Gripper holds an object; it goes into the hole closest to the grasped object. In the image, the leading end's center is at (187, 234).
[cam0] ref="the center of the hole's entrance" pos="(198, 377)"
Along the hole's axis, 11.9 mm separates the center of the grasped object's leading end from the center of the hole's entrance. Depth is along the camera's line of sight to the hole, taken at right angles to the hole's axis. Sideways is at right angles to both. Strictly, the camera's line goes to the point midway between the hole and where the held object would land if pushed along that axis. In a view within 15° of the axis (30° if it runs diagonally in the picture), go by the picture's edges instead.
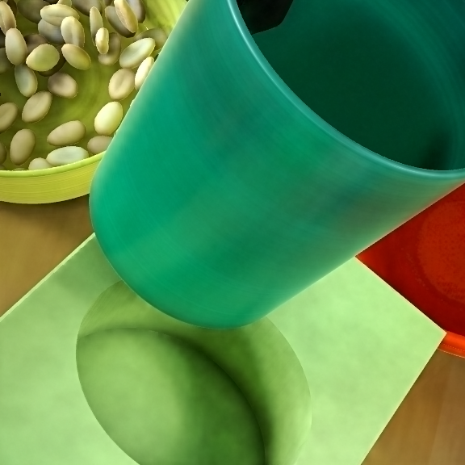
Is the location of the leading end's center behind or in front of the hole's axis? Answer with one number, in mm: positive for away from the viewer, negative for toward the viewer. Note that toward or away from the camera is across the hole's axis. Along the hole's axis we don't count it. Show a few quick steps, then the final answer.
Leading end at (187, 234), hole at (198, 377)
Gap along the axis ≈ 11.9 mm
Pushed straight in, it lands at (168, 261)
Its miss has a component of 75.5 px away from the viewer
Scale that way ≈ 2.95 px/mm
Offset = 75.5 / 2.95 = 25.6 mm
Answer: +25.6
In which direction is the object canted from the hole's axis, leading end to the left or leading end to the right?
left
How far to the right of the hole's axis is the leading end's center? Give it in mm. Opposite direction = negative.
-23.2
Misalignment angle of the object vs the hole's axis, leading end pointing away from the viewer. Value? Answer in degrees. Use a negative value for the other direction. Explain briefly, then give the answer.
Leading end at (187, 234)
50 mm back along its center line: (294, 118)
If it were straight, that would be at (279, 104)
The difference has a component of 0.9 px toward the viewer
At about 2.71 px/mm, that's 0.9 / 2.71 = 0.3 mm
Its tail end leans asin(0.3 / 50) = 0° that way
Answer: 0
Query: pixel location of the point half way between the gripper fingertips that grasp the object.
(223, 6)
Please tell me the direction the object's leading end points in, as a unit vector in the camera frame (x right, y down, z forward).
[-0.54, 0.53, 0.66]
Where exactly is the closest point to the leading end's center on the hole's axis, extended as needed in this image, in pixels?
(219, 351)
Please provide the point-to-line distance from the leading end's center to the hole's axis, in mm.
34.5
